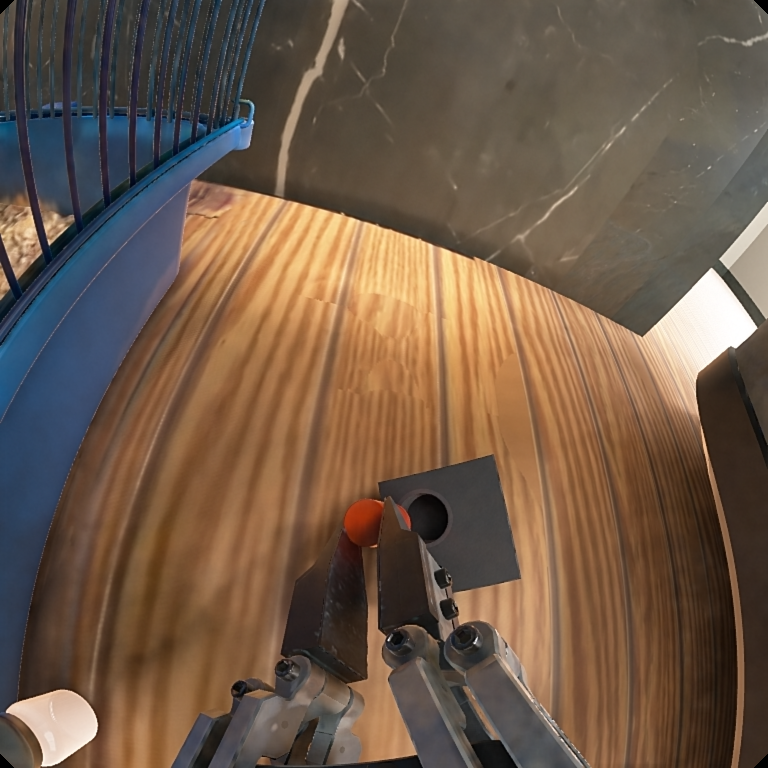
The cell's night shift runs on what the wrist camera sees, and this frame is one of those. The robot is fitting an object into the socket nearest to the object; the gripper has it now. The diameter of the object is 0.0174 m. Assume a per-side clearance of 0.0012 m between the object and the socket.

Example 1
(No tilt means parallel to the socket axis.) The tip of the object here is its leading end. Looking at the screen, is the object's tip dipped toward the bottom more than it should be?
Yes
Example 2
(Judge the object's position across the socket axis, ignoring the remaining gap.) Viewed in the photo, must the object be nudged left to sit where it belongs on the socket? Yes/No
No
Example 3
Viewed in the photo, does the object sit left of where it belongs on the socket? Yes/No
Yes
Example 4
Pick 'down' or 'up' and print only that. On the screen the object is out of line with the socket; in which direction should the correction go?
up
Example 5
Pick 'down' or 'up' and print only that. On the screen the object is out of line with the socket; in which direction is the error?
down
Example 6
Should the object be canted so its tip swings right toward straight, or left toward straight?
Left
